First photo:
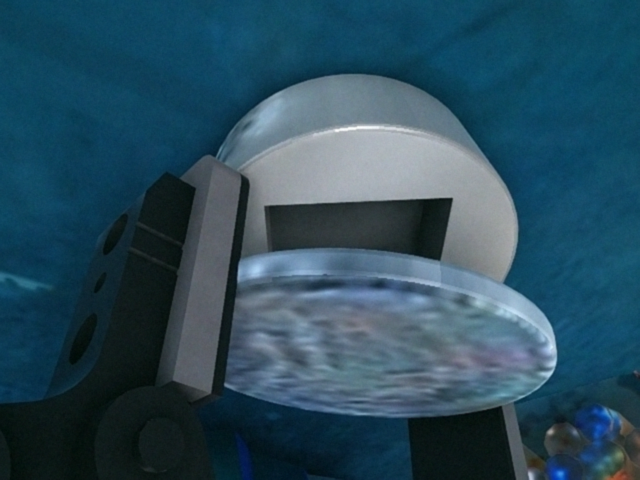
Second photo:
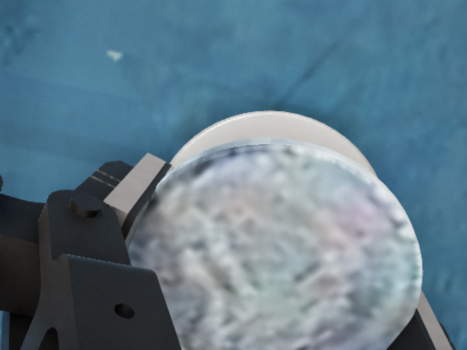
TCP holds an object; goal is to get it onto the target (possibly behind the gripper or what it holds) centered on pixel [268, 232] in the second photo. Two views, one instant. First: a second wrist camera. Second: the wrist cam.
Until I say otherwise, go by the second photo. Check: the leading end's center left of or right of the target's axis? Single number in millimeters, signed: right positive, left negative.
+1

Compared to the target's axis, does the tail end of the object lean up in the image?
no

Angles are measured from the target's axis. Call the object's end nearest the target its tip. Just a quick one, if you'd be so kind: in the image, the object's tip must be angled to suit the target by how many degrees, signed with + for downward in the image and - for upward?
+18°

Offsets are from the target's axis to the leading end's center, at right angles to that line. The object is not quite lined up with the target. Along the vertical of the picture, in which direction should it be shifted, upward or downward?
Upward
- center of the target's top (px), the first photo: (355,269)
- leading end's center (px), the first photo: (356,341)
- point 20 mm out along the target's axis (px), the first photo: (370,357)
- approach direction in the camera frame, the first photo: [-0.07, -0.67, 0.74]
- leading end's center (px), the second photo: (271,269)
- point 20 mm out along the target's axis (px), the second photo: (269,253)
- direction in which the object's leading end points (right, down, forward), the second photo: [0.13, -0.41, 0.90]
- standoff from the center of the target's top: 12 mm
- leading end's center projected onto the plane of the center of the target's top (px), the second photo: (270,255)
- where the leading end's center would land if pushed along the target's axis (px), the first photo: (348,290)
